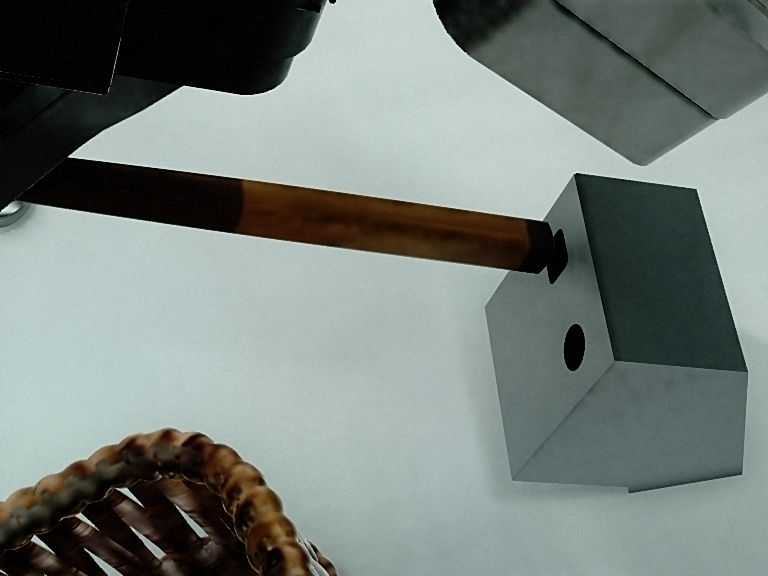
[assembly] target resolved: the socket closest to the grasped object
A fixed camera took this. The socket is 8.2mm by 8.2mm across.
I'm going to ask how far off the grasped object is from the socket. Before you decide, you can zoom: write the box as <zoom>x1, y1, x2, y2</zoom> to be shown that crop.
<zoom>410, 160, 620, 370</zoom>
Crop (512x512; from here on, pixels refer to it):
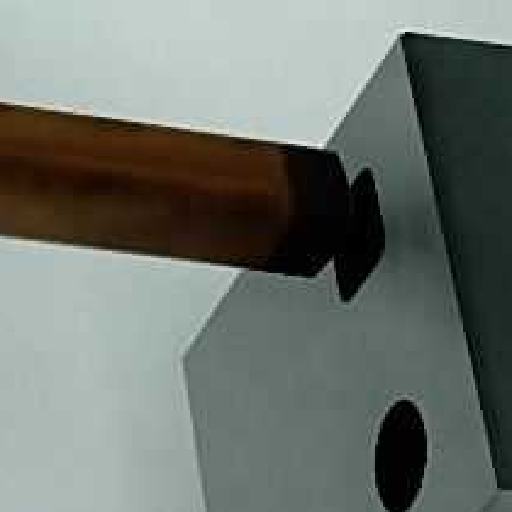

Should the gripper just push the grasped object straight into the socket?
Not yet. Roll the grasped object 2 degrees clockwise, as seen from its tail end. Move the grasped object 1.3 mm down in the image and 3.4 mm away from the camera. Then guide it straight in.

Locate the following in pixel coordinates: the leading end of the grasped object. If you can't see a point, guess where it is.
(334, 215)

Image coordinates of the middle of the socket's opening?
(356, 235)

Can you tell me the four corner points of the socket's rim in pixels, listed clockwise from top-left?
(369, 158), (388, 249), (342, 311), (325, 221)

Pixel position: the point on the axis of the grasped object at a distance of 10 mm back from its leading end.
(208, 198)

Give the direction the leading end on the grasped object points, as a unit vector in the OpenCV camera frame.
[0.94, 0.11, 0.31]

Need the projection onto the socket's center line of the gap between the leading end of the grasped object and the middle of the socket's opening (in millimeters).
3.5

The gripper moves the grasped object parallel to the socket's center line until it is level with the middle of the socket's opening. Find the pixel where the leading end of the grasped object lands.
(377, 220)
